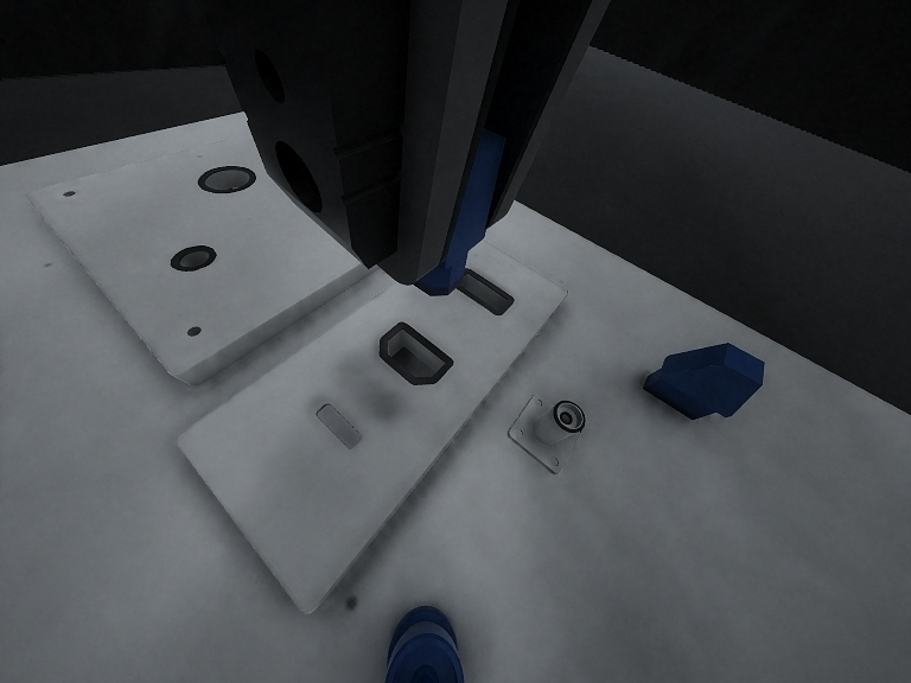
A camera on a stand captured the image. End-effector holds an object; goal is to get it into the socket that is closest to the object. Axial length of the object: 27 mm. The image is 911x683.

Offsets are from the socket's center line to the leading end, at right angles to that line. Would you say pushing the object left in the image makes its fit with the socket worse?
No

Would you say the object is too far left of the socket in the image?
No

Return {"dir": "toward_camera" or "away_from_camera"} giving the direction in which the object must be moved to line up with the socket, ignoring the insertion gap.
{"dir": "toward_camera"}

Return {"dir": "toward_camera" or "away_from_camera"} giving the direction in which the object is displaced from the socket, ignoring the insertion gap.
{"dir": "away_from_camera"}
